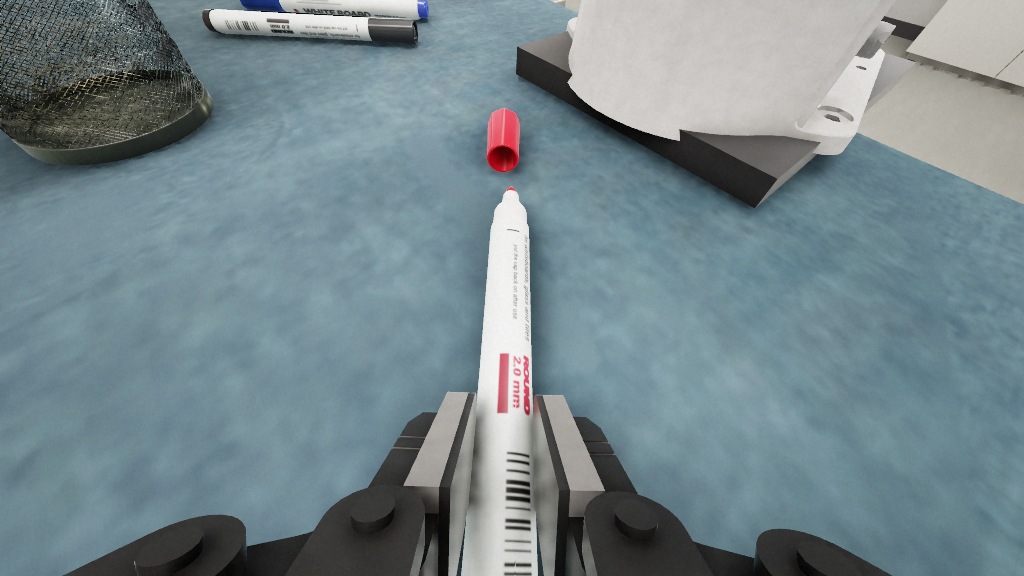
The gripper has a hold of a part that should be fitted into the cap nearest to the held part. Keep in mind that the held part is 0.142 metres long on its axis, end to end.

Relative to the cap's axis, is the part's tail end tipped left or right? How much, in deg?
left, 0.7 deg

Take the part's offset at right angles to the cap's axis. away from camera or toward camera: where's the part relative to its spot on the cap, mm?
toward camera, 3.6 mm

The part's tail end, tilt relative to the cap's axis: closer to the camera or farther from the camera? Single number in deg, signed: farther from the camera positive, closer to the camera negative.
-2.0

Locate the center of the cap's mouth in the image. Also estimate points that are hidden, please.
(502, 158)

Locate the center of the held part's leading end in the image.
(511, 187)

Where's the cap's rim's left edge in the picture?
(488, 158)

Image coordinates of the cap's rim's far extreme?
(502, 170)

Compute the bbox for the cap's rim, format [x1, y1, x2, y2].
[488, 146, 516, 170]

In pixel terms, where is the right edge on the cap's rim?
(516, 159)

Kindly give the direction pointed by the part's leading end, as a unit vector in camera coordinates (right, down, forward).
[0.02, -0.79, 0.62]

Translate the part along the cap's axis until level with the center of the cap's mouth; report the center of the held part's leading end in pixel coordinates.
(511, 152)
